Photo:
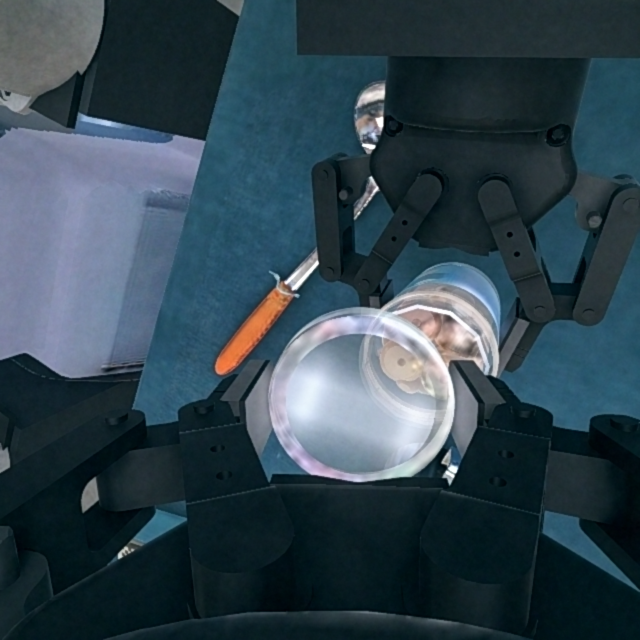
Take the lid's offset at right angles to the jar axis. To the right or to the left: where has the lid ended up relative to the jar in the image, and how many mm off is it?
To the left, 12.9 mm
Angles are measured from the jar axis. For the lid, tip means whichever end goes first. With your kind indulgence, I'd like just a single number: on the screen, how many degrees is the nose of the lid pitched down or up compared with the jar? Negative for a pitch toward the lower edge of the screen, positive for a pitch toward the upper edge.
-2°
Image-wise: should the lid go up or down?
Down
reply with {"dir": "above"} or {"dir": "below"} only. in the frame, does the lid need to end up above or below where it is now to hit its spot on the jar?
{"dir": "below"}
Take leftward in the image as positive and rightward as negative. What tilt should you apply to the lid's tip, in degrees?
-15°
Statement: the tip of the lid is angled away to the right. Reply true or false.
false
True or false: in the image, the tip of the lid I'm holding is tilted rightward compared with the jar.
False
